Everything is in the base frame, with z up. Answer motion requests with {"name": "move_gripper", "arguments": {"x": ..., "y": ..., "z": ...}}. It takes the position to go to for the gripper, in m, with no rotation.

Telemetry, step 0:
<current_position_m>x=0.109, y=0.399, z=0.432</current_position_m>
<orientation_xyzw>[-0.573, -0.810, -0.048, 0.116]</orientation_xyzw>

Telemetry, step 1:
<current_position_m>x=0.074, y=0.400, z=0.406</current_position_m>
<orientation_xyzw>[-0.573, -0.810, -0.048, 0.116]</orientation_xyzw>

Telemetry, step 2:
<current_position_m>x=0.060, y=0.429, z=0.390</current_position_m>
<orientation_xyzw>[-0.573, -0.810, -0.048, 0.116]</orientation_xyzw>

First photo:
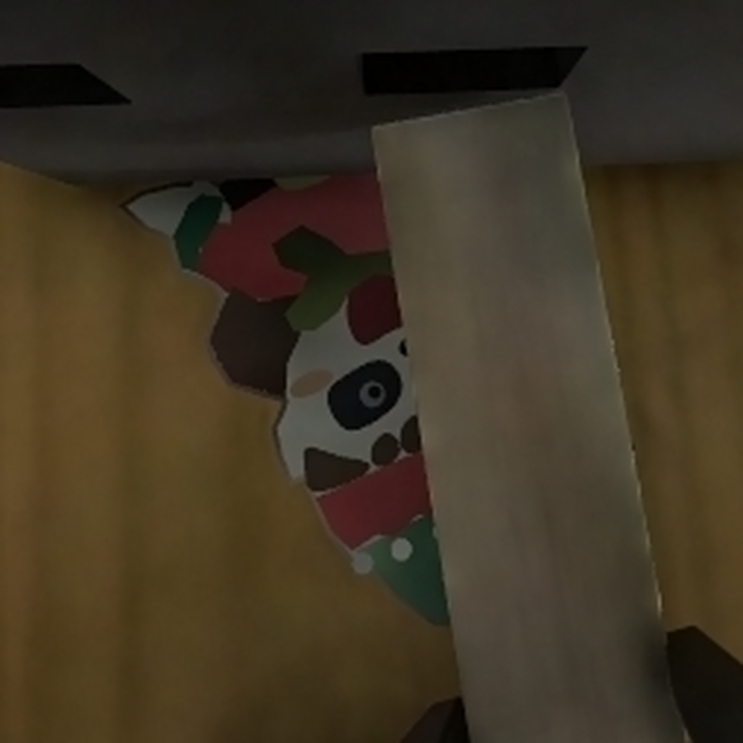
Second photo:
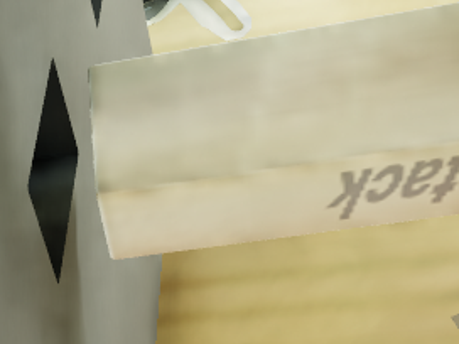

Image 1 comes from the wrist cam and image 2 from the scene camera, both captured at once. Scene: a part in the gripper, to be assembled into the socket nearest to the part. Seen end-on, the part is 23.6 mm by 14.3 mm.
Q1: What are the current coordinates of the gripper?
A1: x=0.060, y=0.429, z=0.390
